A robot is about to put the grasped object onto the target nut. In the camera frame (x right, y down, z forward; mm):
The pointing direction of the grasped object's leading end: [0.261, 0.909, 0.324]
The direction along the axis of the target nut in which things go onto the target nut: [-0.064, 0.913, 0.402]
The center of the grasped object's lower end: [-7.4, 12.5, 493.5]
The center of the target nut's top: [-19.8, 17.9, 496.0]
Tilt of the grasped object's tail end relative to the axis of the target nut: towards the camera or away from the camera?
away

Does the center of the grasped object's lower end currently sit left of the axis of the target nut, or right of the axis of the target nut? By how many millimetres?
12 mm right

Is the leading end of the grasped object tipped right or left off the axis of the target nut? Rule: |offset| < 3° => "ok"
right
